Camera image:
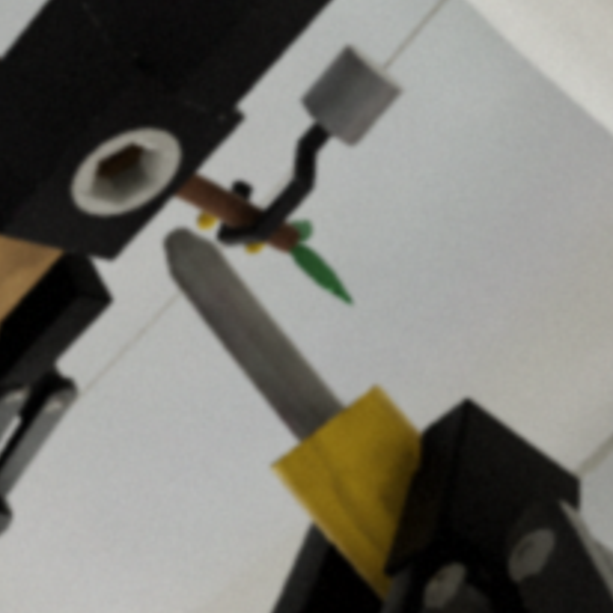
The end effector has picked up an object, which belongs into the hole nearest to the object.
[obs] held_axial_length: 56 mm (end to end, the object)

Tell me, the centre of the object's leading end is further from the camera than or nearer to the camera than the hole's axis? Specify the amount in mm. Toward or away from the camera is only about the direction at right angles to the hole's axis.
further, 4 mm
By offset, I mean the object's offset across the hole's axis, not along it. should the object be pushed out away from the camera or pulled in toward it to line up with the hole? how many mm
pulled in toward the camera, 4 mm
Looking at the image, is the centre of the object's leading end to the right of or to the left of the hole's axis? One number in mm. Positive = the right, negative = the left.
1
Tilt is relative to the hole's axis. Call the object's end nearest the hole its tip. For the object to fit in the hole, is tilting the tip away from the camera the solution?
Yes
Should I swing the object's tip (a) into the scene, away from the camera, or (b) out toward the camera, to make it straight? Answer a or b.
a
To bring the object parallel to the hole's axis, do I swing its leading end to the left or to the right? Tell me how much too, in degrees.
right, 4.5°
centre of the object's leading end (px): [172, 233]
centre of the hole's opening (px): [127, 173]
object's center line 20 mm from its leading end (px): [277, 369]
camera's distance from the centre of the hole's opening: 10.2 cm
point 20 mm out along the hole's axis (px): [207, 302]
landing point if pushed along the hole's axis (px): [144, 188]
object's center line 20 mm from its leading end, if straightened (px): [260, 367]
